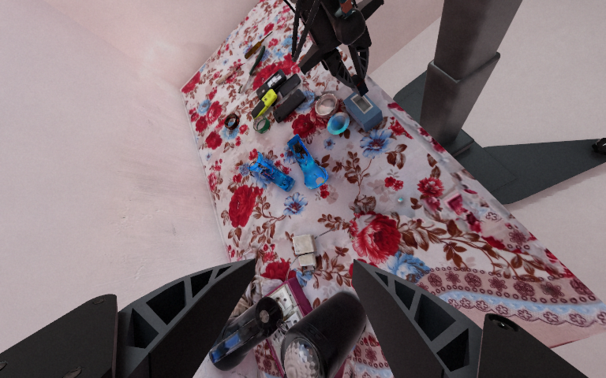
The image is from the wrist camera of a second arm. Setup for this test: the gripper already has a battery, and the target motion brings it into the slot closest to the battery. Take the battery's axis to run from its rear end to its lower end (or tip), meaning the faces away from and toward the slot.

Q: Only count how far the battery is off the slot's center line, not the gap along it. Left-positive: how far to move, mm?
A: 3.8 mm
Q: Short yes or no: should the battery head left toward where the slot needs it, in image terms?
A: Yes
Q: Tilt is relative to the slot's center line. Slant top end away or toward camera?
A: toward
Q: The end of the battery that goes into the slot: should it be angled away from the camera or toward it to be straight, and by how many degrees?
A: Away from the camera, 20.6°
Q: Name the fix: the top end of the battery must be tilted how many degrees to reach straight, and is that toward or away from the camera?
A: 20.6 degrees toward the camera
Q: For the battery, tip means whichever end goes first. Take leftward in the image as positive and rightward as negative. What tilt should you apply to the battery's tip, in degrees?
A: 7.0°
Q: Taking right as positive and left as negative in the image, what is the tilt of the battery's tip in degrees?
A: 7.0°
